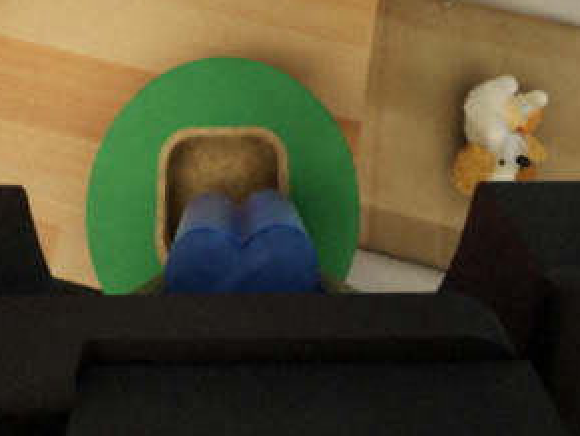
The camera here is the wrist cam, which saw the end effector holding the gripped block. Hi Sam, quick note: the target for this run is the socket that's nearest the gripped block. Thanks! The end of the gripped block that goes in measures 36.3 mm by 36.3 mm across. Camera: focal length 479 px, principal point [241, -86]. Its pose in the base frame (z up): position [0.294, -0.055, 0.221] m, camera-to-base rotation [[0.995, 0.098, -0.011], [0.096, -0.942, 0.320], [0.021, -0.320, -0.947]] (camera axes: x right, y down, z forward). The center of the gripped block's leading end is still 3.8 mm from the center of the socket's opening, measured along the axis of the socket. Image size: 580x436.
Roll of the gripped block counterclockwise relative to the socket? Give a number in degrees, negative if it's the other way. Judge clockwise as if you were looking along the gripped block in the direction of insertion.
+1.1
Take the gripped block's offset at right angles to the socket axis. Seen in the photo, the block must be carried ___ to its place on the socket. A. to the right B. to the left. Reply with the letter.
B
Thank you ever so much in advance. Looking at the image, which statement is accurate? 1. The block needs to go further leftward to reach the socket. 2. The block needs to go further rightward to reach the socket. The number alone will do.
1
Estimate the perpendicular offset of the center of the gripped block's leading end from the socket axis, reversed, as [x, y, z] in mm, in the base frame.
[-6.9, 14.3, 0.0]
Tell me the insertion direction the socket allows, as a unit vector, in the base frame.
[0.00, 0.00, -1.00]
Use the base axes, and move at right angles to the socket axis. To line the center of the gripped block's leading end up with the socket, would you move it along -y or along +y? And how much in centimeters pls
+y, 1.43 cm
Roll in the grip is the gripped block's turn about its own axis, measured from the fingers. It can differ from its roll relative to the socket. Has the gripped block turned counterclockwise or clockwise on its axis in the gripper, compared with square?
counterclockwise
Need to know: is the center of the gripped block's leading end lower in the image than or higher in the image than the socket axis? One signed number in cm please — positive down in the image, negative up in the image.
+1.49
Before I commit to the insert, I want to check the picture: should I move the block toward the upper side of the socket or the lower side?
Move it toward the upper side in the picture.
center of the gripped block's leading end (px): [240, 257]
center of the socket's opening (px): [223, 199]
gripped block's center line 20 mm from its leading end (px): [241, 283]
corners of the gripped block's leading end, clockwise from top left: [181, 192], [296, 188], [304, 327], [180, 333]
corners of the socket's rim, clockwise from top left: [167, 136], [279, 134], [284, 266], [162, 269]
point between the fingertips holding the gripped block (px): [238, 282]
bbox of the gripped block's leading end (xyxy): [180, 188, 304, 333]
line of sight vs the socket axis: 12.1°
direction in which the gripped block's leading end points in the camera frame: [-0.01, 0.33, 0.94]
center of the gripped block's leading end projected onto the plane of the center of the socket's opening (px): [240, 253]
